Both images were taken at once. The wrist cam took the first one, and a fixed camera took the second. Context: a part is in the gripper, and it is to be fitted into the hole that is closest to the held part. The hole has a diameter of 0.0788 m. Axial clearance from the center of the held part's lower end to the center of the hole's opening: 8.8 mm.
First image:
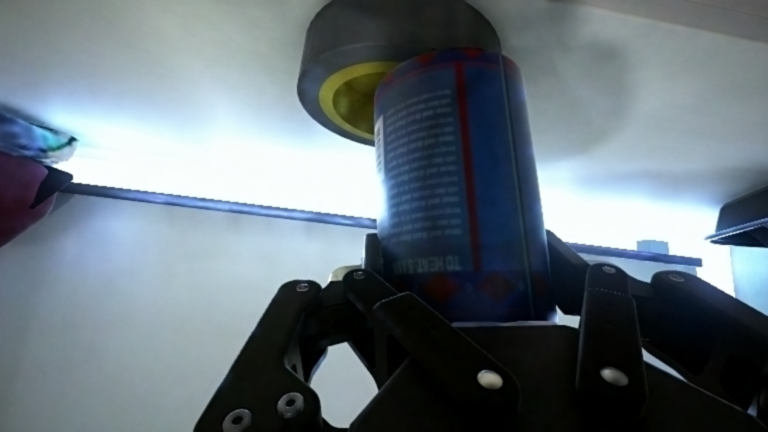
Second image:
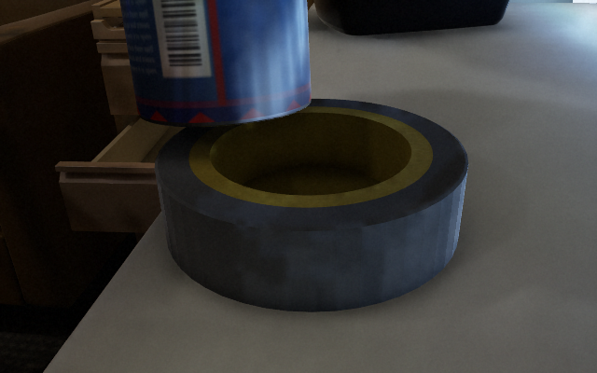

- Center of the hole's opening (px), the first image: [396, 111]
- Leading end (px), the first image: [446, 97]
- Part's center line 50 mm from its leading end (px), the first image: [453, 191]
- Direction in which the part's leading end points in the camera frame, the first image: [-0.03, -0.97, 0.24]
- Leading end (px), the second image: [226, 106]
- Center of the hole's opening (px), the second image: [310, 147]
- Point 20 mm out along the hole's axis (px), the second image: [309, 98]
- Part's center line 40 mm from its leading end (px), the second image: [216, 8]
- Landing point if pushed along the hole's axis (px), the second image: [228, 125]
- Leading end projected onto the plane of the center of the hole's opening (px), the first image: [447, 81]

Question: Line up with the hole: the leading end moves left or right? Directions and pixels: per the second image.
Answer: Right

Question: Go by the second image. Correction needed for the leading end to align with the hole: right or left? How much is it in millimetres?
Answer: Right, 33.4 mm

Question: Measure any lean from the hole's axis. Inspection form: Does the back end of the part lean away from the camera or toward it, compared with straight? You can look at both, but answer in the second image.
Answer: The back end leans 8° away from the camera.

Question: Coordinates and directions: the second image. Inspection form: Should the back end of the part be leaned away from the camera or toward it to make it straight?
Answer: The back end should be leaned 8° toward the camera.

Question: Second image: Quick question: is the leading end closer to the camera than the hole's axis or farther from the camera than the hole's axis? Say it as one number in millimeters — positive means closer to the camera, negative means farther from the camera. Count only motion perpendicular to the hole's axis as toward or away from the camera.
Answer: -27.5

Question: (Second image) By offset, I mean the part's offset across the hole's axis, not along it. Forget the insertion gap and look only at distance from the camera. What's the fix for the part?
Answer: Move it toward the camera.

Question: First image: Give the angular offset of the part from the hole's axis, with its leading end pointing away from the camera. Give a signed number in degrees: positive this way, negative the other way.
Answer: +1

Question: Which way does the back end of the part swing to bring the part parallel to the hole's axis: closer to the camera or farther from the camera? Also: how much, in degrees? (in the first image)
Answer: Farther, 1°
